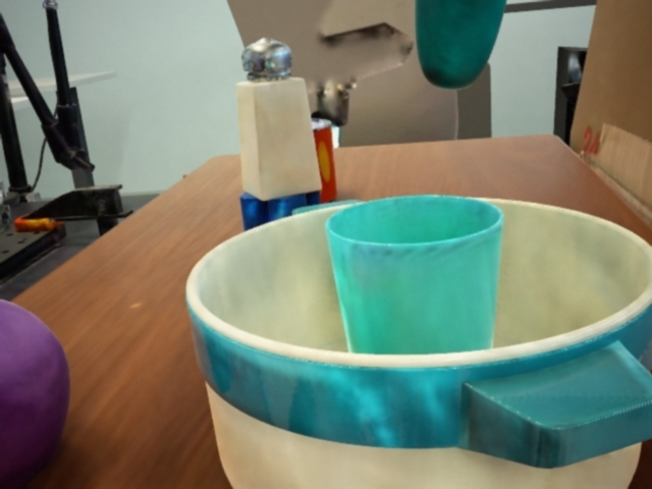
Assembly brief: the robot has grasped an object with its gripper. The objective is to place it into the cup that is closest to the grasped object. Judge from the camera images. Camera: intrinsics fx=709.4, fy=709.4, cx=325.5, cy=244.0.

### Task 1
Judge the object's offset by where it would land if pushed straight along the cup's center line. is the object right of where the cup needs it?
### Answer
yes

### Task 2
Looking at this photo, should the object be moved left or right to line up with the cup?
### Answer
It should be moved left.

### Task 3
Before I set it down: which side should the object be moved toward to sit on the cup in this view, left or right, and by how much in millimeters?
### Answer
Left, 11.0 millimeters

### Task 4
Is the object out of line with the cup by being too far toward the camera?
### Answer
No

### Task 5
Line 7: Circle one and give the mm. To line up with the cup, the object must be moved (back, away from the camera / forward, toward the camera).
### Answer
Forward, toward the camera, 5.2 mm

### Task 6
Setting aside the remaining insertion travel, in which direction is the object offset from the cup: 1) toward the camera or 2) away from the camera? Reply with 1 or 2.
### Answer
2

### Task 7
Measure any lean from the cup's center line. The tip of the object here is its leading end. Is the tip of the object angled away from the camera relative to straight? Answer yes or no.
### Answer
no

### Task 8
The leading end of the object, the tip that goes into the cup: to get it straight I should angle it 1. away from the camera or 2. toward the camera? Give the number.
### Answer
1

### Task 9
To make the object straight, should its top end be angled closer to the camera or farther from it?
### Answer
It should be angled closer to the camera.

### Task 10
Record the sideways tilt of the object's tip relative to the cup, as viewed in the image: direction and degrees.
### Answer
Left, 10°

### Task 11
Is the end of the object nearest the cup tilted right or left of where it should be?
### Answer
left
